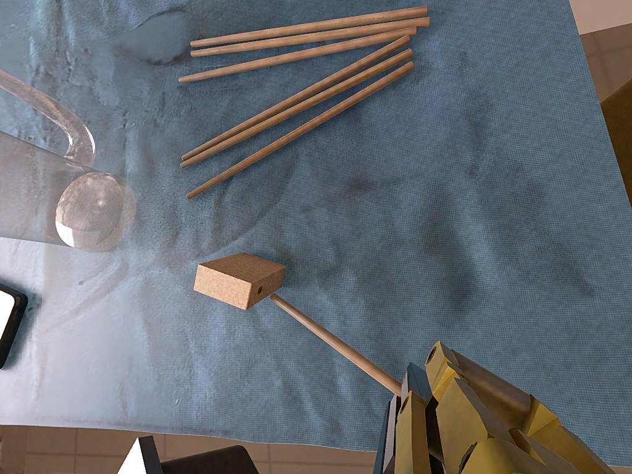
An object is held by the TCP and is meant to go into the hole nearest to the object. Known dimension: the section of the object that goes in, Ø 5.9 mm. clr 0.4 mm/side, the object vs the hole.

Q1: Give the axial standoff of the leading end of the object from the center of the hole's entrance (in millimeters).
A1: 6.7 mm
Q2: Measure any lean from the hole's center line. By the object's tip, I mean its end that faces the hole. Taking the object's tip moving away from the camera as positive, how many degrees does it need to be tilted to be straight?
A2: -11°
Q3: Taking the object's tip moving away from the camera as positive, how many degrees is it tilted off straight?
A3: 11°
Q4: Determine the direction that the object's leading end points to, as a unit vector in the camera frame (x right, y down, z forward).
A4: [-0.78, -0.42, 0.47]
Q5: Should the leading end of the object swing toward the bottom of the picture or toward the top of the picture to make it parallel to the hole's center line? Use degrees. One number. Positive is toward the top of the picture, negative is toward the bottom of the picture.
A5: -14
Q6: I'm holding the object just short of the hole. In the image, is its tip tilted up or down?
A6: Up
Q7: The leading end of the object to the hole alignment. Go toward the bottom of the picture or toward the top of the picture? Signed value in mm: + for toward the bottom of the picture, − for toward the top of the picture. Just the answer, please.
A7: -0.6
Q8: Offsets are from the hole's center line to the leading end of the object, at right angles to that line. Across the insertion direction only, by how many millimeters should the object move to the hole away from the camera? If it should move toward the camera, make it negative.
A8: -8.6 mm
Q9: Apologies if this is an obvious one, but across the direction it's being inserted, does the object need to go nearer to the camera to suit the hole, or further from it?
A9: nearer
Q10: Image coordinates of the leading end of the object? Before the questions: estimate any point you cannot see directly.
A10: (272, 295)
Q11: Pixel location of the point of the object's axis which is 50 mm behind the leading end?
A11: (327, 336)
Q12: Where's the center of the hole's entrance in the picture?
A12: (260, 290)
